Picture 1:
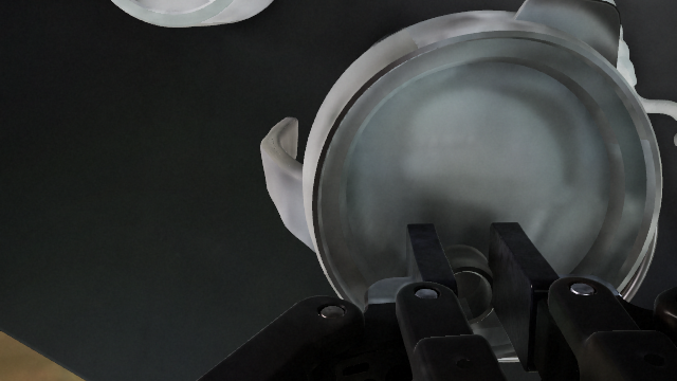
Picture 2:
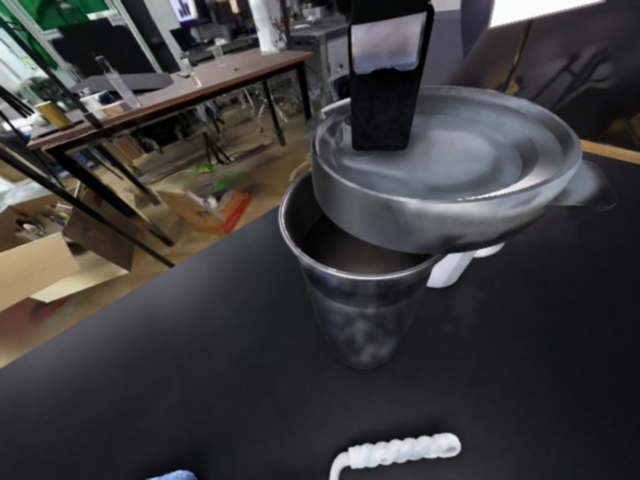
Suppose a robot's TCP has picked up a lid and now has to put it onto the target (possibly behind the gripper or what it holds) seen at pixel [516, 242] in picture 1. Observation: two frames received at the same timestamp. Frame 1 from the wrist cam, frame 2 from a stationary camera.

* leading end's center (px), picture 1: (470, 183)
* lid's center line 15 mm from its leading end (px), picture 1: (481, 200)
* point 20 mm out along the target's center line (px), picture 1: (535, 271)
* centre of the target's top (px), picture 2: (364, 198)
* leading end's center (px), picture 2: (412, 171)
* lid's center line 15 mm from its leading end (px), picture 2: (421, 139)
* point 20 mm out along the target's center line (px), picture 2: (365, 158)
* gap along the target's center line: 4 mm
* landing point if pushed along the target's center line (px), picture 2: (410, 179)
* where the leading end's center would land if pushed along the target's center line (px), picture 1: (467, 178)

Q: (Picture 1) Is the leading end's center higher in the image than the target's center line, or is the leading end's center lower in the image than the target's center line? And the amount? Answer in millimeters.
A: higher, 20 mm

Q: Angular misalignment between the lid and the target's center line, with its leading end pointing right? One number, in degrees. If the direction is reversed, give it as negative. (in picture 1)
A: -1
